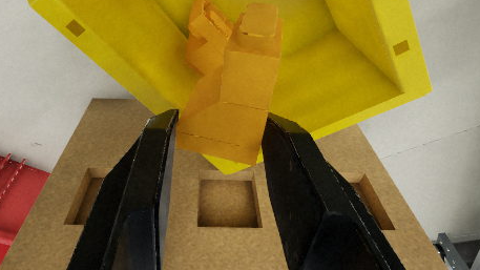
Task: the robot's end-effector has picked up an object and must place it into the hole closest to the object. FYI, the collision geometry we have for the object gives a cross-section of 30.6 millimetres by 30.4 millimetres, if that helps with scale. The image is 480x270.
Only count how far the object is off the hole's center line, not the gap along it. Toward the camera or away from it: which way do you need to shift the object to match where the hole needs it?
Away

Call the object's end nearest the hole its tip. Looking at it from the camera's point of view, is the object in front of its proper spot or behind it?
front

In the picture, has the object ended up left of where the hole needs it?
Yes

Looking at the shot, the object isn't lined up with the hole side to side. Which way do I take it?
Right

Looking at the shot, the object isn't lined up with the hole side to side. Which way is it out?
Left

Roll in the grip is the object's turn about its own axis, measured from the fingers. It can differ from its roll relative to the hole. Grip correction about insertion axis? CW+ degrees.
-16°

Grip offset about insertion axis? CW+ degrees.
+16°

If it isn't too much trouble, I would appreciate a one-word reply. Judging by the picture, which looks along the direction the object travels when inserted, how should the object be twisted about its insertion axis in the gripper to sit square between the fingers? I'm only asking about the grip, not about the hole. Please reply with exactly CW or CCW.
CCW

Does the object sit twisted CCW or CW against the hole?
It sits twisted 14° CW.

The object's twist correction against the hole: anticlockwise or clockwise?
The twist correction is anticlockwise.
